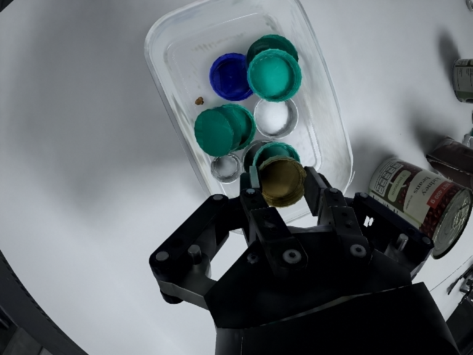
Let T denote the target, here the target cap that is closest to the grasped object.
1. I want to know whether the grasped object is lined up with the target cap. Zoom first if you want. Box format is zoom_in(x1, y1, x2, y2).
zoom_in(210, 100, 330, 220)
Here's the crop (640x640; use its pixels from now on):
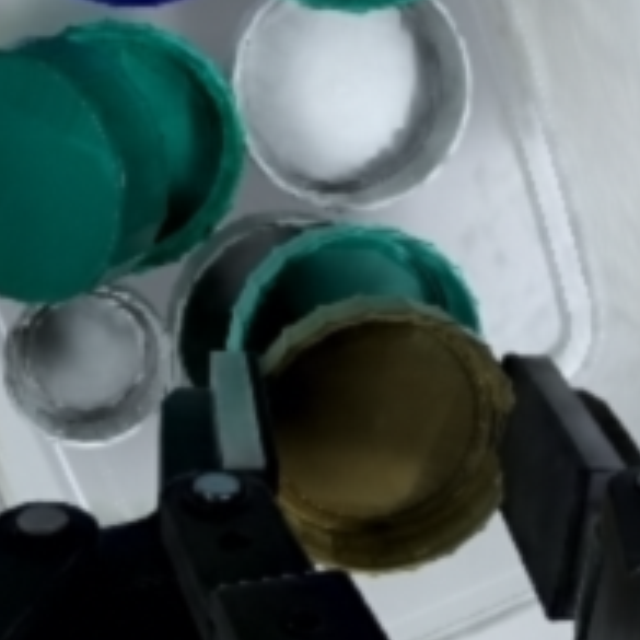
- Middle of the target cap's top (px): (364, 359)
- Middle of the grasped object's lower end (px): (371, 420)
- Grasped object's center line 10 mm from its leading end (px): (382, 446)
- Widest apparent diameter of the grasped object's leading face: 265 px
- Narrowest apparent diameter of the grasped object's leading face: 242 px
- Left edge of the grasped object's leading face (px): (237, 418)
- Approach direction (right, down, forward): [-0.10, -0.32, 0.94]
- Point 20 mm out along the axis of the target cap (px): (404, 398)
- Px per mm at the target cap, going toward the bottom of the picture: 6.2
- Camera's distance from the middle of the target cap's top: 18.0 cm
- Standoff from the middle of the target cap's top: 11.3 mm
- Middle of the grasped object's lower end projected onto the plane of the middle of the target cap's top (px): (351, 396)
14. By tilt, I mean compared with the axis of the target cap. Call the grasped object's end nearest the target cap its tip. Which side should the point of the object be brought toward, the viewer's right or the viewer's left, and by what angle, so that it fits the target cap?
The viewer's left, 7°
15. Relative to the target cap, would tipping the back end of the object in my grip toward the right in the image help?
Yes
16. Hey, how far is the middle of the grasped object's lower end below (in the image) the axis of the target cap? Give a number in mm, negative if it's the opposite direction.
6.1
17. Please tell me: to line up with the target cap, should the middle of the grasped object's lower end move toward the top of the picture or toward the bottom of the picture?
Up
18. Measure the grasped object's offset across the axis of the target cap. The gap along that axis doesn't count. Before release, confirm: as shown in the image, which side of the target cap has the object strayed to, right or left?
Left
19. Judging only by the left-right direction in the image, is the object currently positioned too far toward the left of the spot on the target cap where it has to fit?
Yes
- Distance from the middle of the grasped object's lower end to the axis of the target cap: 6.4 mm
